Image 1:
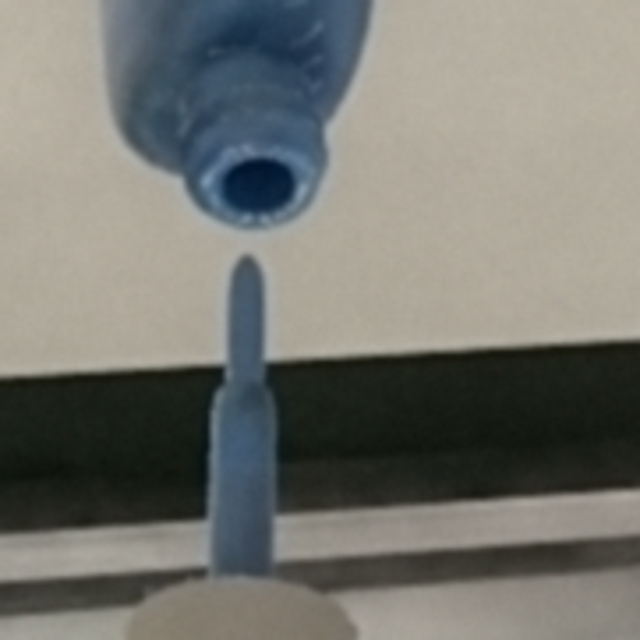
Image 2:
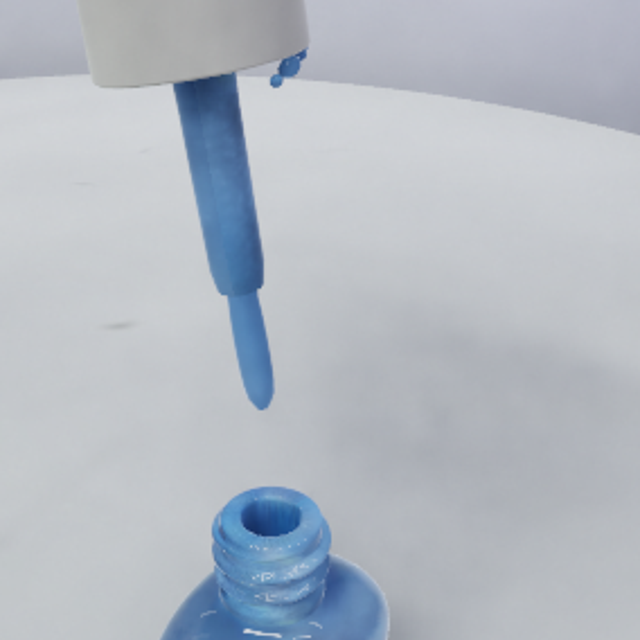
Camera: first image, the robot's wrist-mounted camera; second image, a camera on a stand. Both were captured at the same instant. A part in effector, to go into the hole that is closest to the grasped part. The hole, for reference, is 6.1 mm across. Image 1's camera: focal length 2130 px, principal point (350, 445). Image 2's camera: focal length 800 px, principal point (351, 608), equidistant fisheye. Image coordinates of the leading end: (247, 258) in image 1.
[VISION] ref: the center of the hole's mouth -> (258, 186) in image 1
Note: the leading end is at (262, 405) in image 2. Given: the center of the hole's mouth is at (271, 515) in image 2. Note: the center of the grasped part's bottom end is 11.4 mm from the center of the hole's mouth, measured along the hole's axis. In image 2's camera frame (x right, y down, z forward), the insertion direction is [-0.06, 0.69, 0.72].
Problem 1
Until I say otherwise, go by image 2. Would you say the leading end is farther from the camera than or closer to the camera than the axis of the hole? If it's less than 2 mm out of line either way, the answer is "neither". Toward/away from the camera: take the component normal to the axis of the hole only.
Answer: Farther

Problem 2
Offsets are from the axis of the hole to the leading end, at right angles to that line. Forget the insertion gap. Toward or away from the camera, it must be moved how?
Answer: Toward the camera

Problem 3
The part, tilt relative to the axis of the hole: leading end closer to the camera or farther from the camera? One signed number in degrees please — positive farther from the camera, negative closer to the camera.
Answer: 4

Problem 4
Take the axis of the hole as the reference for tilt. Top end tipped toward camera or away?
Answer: toward

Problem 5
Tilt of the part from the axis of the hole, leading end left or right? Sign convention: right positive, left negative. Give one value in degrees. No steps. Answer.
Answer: 8

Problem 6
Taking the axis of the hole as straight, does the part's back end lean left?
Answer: Yes

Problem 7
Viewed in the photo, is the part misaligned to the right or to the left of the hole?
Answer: Left

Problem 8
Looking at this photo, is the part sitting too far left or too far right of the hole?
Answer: It's sitting too far left.

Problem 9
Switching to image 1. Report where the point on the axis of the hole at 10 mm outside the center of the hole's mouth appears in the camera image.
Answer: (269, 269)

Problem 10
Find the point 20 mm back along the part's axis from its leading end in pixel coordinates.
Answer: (243, 466)

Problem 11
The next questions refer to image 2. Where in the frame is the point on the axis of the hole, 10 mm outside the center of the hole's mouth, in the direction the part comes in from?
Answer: (270, 435)

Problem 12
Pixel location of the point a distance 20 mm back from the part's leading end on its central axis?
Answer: (228, 219)

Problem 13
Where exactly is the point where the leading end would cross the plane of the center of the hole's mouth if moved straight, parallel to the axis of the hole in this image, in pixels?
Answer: (263, 496)

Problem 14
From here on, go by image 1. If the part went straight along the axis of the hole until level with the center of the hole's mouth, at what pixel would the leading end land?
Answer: (235, 164)

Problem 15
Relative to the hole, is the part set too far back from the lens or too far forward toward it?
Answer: Too far forward toward the lens, 2.8 mm.

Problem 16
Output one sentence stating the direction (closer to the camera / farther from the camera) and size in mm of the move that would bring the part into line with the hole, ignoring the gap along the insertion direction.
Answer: Move it 2.8 mm farther from the camera.
